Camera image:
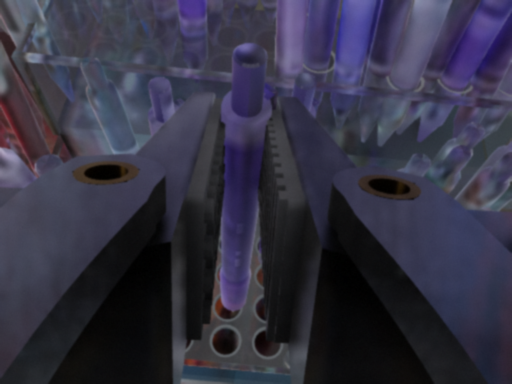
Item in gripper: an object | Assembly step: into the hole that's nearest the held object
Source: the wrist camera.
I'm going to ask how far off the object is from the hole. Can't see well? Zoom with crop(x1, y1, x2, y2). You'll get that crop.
crop(190, 250, 290, 350)
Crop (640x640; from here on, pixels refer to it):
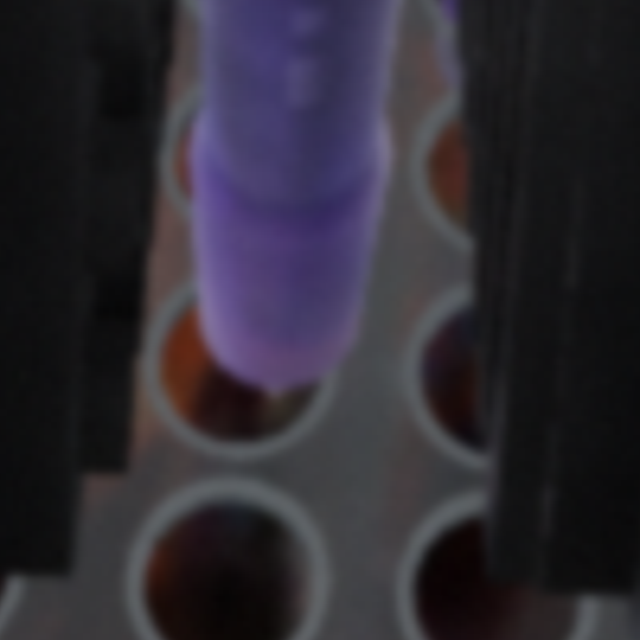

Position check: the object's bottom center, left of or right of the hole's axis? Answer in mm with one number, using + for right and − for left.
+2.3

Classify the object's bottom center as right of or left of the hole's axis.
right

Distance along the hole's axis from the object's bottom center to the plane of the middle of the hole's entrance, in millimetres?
Can't tell exactly from nearly end-on: probably 0 to 20 mm. A look from the side would help.

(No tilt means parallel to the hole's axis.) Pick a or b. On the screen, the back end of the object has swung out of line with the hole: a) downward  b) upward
b

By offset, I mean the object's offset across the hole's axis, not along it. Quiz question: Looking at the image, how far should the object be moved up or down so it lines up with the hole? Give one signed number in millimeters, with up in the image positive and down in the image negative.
+2.5 mm
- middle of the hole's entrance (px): [241, 359]
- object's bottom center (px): [274, 383]
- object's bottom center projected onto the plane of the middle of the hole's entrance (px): [274, 395]
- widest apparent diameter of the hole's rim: 167 px
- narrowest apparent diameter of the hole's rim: 162 px
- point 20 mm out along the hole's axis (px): [243, 276]
